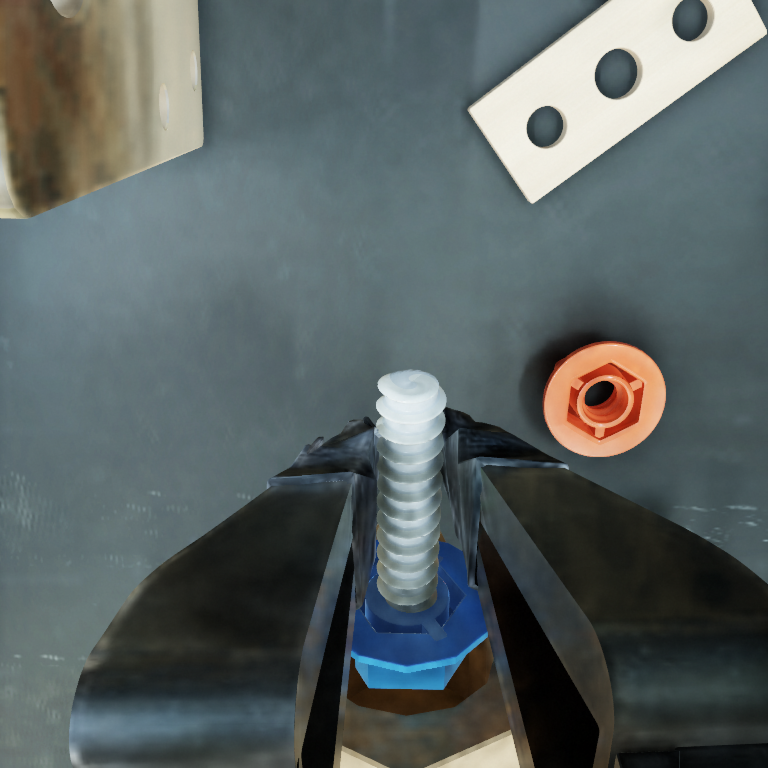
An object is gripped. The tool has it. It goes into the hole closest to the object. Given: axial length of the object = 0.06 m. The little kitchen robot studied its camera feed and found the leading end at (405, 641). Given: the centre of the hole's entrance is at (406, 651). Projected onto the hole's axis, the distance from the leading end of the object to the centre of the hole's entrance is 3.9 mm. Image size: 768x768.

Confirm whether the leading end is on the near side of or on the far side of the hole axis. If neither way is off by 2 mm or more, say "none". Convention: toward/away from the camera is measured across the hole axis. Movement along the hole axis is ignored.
none
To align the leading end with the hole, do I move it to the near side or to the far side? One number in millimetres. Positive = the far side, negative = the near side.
2
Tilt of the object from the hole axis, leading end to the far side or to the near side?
far side
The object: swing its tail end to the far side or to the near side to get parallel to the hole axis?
far side
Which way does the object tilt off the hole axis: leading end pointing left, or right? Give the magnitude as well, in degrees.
1° left
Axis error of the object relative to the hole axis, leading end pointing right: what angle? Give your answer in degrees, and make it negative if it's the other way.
-1
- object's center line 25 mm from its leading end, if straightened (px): (405, 531)
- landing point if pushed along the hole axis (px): (406, 657)
